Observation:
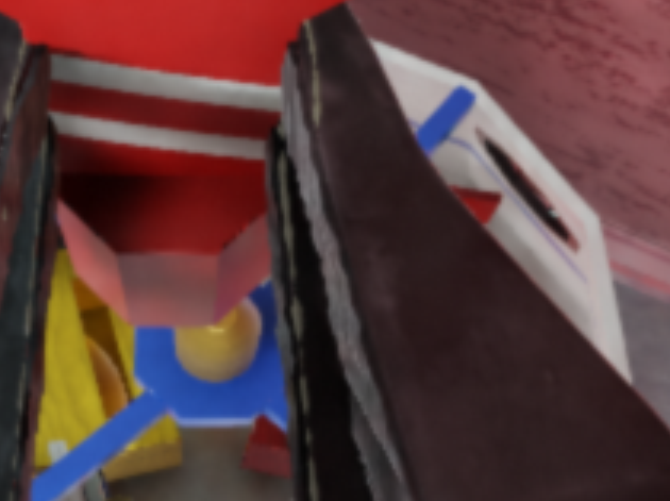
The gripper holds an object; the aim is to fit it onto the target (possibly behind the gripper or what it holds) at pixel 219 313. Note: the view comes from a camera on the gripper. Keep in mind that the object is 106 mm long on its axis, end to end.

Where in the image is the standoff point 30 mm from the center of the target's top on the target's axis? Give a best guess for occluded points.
[223, 266]
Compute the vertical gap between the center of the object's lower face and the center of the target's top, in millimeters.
59.3 mm
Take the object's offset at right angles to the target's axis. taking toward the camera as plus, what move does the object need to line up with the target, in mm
-6.1 mm
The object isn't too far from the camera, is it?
No, it isn't.
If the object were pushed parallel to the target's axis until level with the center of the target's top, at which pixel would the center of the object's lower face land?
[177, 342]
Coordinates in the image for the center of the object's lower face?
[173, 240]
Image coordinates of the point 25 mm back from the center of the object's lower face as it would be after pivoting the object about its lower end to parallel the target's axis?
[170, 170]
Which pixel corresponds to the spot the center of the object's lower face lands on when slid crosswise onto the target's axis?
[228, 202]
